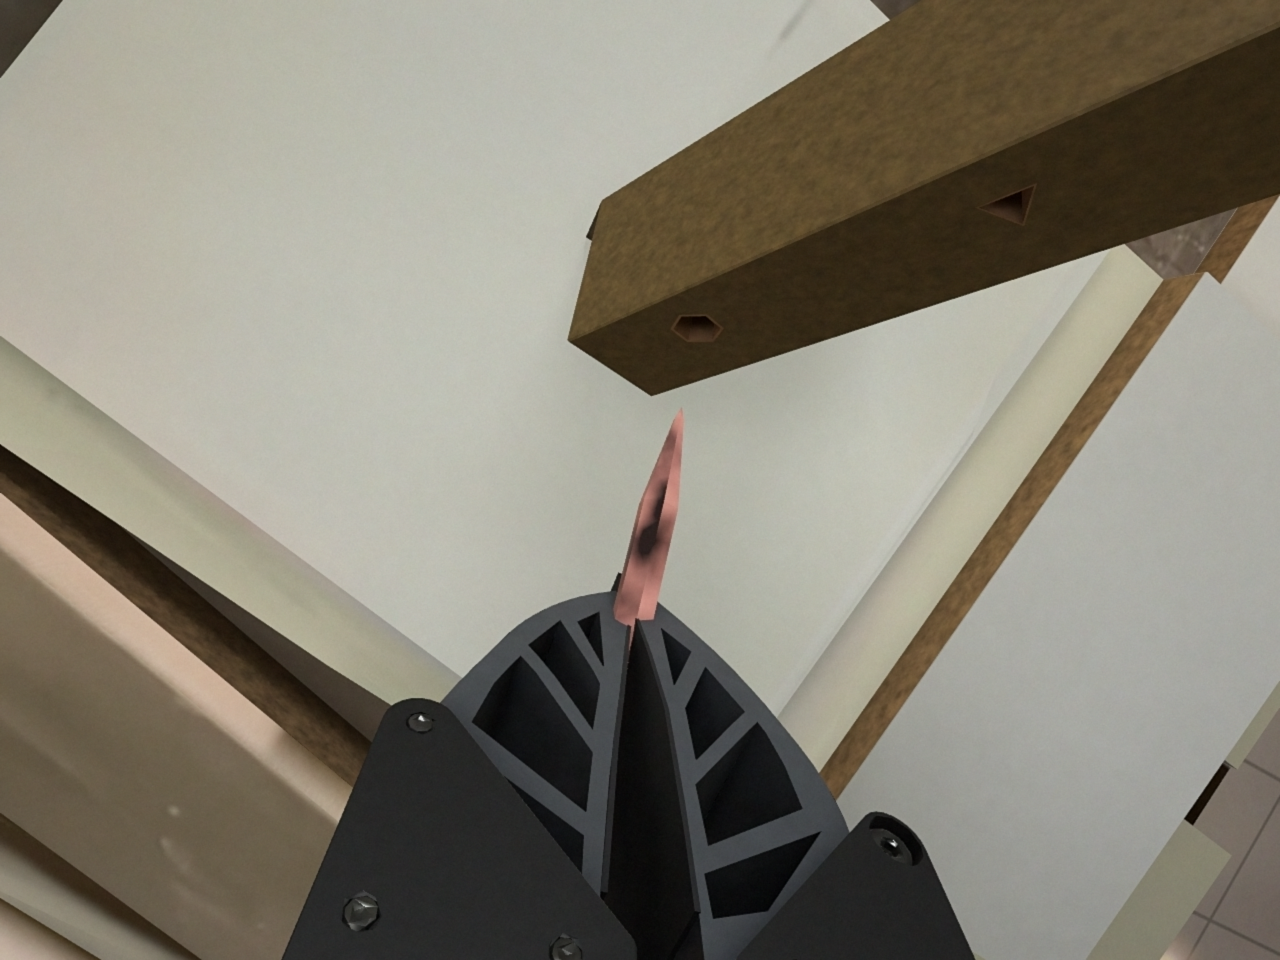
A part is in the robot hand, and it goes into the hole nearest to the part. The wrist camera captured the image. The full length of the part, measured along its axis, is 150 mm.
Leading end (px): (681, 406)
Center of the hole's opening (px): (696, 328)
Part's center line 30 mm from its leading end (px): (645, 560)
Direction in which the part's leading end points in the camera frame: [0.23, -0.91, 0.35]
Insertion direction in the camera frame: [0.17, -0.91, 0.37]
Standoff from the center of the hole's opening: 18.7 mm
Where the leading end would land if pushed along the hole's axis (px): (696, 322)
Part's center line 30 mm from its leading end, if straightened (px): (655, 561)
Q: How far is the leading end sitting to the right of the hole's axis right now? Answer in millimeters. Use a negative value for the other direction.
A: -0.3
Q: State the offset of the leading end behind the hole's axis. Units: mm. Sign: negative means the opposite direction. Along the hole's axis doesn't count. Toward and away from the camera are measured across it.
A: -2.1
